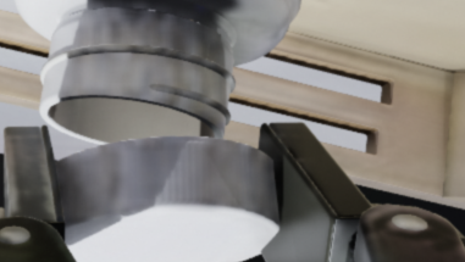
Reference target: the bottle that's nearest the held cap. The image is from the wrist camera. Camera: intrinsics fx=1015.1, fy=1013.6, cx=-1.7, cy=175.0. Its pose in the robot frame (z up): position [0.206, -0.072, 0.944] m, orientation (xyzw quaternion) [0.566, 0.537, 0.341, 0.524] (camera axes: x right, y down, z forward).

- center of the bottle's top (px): (129, 126)
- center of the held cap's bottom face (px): (153, 181)
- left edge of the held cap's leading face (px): (34, 187)
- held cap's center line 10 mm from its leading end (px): (158, 238)
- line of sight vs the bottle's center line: 73°
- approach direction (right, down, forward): [0.18, -0.96, 0.22]
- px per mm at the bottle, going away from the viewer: 1.5
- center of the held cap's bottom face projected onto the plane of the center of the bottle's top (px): (165, 101)

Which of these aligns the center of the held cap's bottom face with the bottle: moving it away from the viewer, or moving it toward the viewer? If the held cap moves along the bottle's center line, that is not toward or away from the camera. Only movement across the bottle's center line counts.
away

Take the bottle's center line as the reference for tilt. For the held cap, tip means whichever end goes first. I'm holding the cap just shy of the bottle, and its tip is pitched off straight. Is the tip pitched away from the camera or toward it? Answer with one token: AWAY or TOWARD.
AWAY

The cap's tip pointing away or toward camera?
away

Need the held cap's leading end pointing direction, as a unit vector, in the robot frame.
[0.09, -0.22, -0.97]

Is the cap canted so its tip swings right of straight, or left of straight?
Left

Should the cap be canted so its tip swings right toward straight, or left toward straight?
Right

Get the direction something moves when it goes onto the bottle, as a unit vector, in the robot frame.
[0.00, 0.00, -1.00]

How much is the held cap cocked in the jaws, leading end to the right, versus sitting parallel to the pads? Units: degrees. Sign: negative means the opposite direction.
0

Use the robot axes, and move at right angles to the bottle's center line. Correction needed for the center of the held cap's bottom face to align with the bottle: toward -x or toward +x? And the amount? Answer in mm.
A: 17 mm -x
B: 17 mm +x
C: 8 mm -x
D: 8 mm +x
B
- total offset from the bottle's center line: 18 mm
